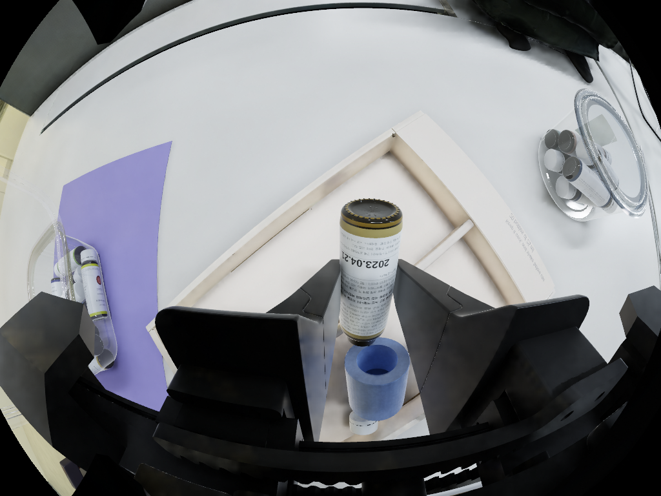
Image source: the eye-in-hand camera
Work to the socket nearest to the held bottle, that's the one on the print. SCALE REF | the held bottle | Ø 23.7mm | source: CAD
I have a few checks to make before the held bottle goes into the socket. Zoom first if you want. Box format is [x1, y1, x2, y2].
[240, 180, 490, 430]
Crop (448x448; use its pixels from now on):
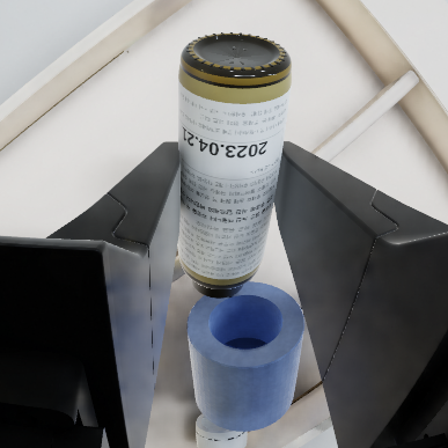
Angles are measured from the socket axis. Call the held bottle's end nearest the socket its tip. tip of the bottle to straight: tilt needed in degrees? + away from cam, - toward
-7°
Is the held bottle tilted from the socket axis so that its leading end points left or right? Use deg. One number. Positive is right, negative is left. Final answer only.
-6
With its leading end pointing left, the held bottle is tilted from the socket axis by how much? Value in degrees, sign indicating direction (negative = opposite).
6
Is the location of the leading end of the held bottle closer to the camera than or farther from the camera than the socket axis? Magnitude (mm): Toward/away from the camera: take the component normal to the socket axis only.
3.6 mm closer
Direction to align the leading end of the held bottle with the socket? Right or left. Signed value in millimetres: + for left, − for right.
-8.3
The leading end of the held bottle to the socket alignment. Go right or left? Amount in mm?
8.3 mm right
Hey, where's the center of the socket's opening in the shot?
(245, 320)
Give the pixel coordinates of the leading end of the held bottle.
(218, 276)
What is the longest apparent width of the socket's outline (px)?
74
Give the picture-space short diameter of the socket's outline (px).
54
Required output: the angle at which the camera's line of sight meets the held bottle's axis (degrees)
40
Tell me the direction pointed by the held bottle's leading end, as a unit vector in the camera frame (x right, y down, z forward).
[0.02, 0.86, 0.52]
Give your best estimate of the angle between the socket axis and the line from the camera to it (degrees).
41
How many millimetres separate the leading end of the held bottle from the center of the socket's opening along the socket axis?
24.4 mm
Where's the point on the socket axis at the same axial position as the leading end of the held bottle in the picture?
(245, 267)
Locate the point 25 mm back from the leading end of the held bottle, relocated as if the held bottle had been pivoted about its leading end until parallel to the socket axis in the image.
(213, 207)
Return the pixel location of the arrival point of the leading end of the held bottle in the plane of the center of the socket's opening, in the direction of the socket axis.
(220, 329)
